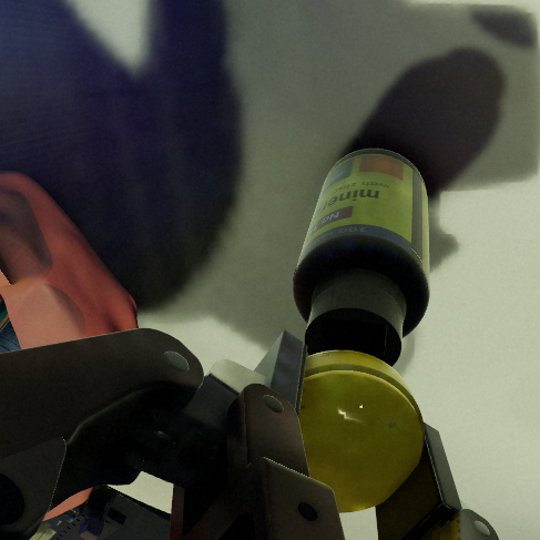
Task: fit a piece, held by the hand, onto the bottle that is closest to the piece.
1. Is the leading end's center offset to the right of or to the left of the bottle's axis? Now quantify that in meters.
0.0000 m
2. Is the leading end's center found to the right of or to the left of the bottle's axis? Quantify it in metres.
0.0000 m
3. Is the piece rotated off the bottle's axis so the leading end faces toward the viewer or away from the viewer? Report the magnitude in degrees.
25° away
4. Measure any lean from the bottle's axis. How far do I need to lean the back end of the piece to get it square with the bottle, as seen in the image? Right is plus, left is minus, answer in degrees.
-6°
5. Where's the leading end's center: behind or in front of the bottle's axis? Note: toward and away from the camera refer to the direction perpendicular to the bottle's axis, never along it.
in front
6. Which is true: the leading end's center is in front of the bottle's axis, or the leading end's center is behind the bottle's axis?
in front
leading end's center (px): x=339, y=421
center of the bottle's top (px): x=352, y=345
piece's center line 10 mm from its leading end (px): x=340, y=440
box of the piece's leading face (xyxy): [262, 349, 416, 484]
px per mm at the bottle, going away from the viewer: 2.2
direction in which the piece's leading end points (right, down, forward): [-0.01, -0.17, 0.99]
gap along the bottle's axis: 0.0392 m
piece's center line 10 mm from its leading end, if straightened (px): x=334, y=452
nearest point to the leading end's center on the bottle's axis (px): x=335, y=442
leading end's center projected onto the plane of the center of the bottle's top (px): x=356, y=323
